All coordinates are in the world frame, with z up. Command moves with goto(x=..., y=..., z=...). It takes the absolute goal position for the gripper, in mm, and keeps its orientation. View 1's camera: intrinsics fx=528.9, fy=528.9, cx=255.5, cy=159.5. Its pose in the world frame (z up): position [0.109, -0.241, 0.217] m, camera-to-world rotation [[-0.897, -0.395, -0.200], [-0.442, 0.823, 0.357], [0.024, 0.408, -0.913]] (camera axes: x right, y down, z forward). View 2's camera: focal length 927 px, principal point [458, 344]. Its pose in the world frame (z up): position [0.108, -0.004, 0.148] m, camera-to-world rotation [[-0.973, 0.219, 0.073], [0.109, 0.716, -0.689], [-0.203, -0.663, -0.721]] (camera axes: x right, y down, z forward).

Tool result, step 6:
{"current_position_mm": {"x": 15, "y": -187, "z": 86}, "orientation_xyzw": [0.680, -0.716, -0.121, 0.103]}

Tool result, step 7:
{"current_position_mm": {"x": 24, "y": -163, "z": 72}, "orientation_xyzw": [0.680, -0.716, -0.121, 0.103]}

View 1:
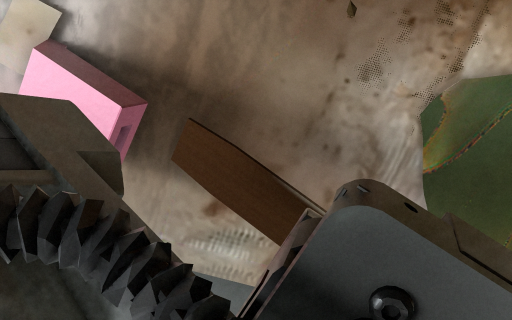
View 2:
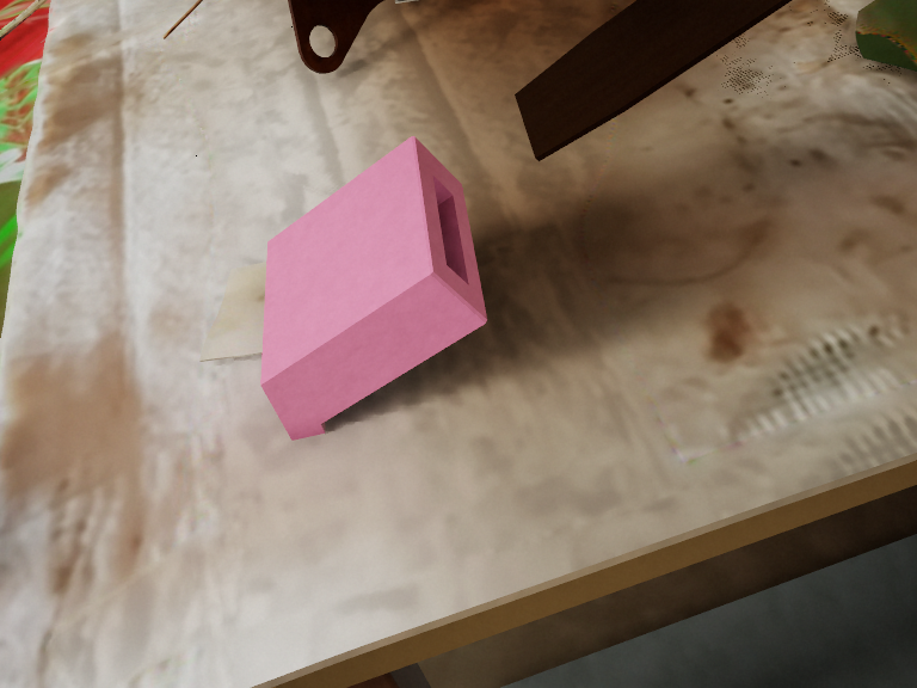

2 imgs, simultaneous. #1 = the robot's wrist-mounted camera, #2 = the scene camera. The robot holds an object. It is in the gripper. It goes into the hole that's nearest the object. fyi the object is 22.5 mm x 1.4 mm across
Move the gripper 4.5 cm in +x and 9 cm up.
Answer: goto(x=69, y=-163, z=162)
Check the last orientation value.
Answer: [0.680, -0.716, -0.121, 0.103]
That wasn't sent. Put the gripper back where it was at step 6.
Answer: goto(x=15, y=-187, z=86)
